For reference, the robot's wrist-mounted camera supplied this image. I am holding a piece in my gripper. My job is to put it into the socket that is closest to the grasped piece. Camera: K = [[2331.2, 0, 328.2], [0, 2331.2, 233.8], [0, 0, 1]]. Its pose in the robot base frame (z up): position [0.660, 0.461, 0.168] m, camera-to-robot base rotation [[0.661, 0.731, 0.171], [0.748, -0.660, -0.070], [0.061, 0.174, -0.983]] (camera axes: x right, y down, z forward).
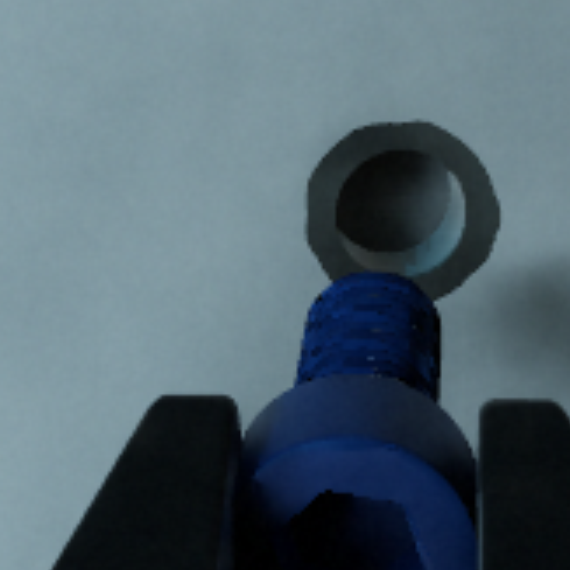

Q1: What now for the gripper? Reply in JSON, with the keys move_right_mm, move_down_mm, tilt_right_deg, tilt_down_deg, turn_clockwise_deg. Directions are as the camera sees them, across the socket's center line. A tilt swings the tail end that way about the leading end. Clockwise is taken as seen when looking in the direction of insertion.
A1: {"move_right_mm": 3.2, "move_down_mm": -4.1, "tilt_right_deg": 7, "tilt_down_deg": -10, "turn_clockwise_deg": 0}

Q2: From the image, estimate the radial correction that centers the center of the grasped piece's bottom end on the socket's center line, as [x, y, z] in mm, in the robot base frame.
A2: [-1.0, 5.2, 0.0]

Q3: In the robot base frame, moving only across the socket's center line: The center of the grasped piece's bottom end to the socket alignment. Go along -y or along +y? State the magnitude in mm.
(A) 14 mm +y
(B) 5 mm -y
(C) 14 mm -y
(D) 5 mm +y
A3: D

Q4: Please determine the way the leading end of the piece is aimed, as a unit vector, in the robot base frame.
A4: [-0.05, 0.20, -0.98]

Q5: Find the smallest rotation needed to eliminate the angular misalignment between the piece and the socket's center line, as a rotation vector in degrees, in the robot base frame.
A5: [-12, -3, 0]

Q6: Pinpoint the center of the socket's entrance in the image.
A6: (401, 214)

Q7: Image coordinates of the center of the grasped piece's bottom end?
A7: (373, 331)

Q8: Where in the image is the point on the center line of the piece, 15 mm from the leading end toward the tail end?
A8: (362, 437)

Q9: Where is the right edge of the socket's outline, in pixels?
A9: (467, 214)

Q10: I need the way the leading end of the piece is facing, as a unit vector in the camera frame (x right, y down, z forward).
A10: [0.06, -0.34, 0.94]

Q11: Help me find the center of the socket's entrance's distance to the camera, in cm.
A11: 15.5 cm

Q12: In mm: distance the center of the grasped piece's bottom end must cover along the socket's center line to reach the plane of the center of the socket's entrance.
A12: Unclear when looking along the axis: about 5 to 21 mm. A side view would help.

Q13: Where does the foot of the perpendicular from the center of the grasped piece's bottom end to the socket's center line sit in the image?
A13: (427, 262)

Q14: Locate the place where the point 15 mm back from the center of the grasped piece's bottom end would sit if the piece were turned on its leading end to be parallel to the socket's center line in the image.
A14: (395, 391)

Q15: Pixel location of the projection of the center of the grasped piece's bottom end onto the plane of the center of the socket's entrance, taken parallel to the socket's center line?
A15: (352, 276)
